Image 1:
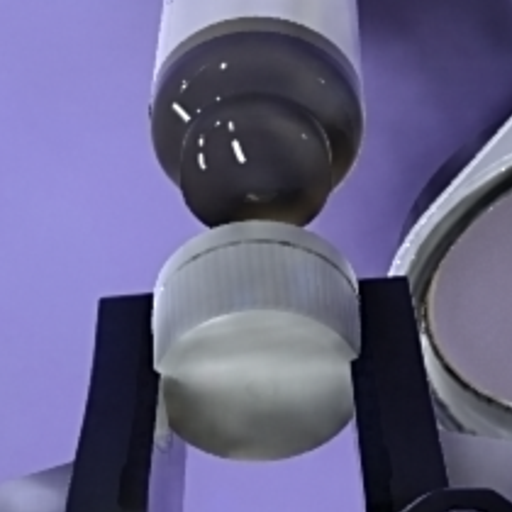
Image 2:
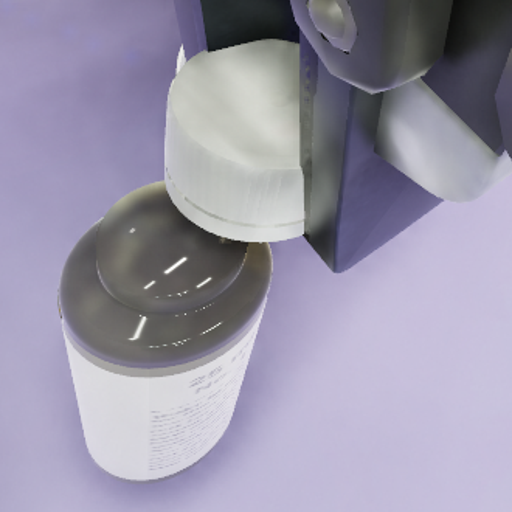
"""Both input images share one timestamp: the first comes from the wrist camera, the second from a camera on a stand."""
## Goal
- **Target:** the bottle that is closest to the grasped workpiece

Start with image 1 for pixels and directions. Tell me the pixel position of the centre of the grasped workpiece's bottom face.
[256, 298]
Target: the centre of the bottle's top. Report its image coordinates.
[255, 182]
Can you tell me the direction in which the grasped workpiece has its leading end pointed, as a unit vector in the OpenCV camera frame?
[-0.04, -0.54, 0.84]
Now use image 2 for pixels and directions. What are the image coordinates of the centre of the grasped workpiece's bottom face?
[264, 170]
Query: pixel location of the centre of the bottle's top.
[177, 232]
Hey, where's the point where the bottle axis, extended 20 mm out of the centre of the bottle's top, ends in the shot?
[185, 126]
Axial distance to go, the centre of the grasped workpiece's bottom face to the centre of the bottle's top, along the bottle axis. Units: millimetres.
7 mm
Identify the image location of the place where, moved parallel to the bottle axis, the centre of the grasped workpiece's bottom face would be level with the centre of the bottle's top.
[258, 200]
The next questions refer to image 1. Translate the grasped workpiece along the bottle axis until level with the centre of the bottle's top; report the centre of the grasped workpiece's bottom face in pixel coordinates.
[257, 255]
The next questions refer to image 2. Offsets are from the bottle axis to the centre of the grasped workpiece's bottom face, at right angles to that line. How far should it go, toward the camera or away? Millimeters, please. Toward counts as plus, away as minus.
+5 mm
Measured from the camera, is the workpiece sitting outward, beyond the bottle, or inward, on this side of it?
Outward
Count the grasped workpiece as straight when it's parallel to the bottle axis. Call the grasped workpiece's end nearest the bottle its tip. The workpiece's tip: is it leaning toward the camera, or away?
toward
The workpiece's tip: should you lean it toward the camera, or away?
away
